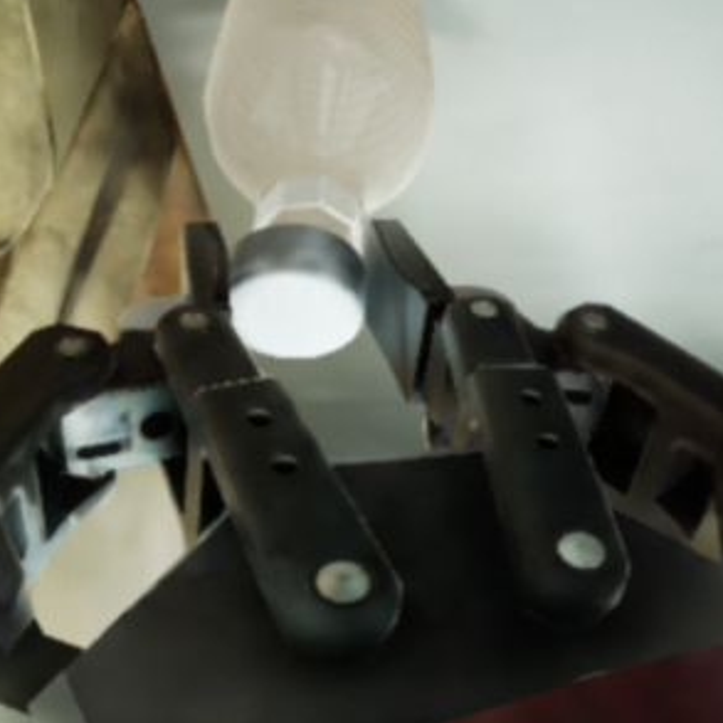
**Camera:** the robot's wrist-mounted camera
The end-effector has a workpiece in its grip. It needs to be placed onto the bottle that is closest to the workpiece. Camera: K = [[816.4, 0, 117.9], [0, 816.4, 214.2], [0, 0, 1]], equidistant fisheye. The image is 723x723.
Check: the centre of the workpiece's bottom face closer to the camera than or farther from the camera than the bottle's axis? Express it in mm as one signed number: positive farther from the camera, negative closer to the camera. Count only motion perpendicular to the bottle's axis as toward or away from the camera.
0.1
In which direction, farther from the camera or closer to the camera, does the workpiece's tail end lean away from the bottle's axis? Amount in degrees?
4 degrees farther
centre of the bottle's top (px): (307, 243)
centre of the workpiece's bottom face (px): (295, 271)
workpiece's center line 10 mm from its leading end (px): (291, 308)
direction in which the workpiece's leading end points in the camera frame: [0.21, -0.71, 0.68]
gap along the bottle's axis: 9.0 mm
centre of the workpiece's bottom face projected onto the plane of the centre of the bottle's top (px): (298, 242)
